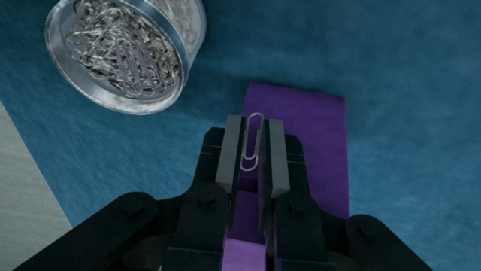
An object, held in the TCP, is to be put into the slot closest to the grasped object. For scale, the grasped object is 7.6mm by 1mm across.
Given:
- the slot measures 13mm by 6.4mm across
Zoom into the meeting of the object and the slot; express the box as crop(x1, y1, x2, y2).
crop(200, 100, 320, 220)
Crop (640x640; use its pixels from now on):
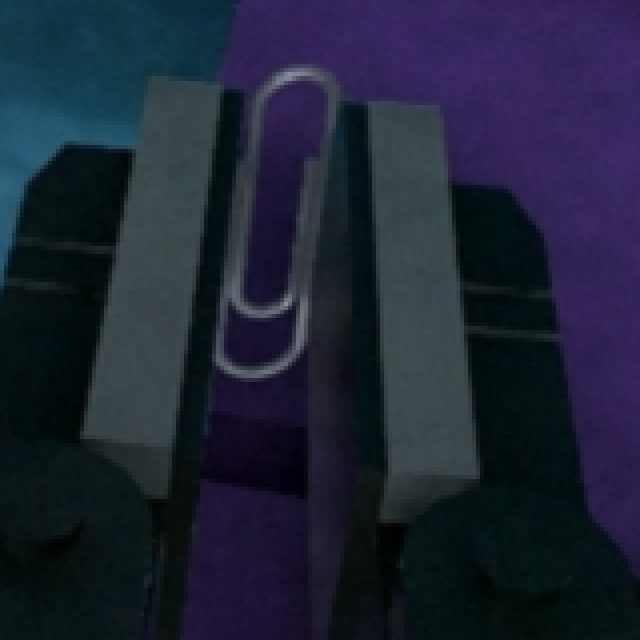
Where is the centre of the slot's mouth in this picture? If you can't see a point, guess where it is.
(274, 456)
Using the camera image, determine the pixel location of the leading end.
(253, 377)
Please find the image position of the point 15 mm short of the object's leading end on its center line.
(274, 225)
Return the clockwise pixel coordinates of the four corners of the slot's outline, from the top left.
(198, 408), (363, 437), (354, 507), (183, 476)
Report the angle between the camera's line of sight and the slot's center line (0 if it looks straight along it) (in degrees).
35.3°
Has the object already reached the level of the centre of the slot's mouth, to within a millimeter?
Yes
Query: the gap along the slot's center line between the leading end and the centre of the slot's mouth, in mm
0.9 mm
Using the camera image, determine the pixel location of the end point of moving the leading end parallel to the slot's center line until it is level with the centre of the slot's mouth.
(253, 383)
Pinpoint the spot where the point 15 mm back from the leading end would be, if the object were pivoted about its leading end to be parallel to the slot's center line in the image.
(270, 251)
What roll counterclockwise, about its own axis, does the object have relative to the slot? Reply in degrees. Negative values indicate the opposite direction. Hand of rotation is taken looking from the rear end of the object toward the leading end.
+20.5
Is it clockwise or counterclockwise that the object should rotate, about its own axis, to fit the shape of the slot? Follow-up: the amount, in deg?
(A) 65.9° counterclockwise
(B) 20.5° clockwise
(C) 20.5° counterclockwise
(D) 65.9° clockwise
B
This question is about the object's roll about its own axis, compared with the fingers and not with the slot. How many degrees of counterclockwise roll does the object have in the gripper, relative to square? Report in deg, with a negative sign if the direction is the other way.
+14.7
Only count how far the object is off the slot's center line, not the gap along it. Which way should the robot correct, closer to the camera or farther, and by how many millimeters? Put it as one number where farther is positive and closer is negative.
-6.6 mm
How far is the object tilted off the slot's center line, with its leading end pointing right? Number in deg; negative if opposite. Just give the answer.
0.0
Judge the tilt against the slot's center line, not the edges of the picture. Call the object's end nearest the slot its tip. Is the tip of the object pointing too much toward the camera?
Yes
